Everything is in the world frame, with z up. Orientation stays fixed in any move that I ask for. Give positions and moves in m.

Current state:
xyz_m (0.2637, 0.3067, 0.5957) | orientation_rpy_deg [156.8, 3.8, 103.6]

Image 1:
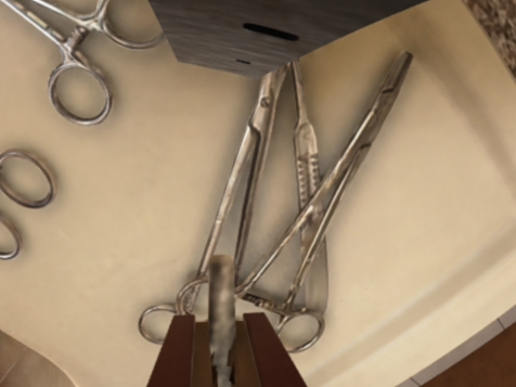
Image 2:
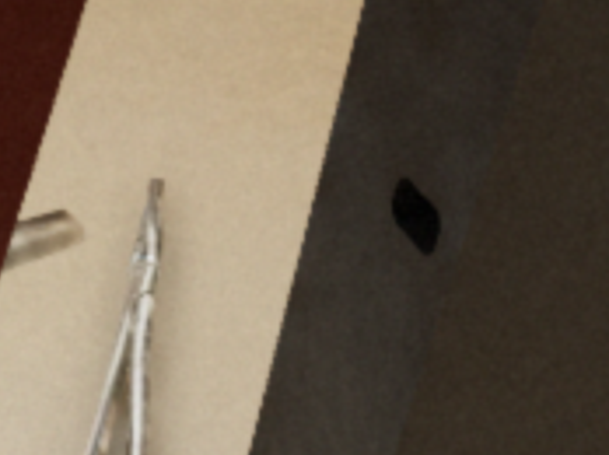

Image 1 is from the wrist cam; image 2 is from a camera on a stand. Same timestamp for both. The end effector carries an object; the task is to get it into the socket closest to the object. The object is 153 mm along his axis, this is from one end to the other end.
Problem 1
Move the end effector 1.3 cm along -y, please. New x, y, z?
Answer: (0.2637, 0.2937, 0.5957)
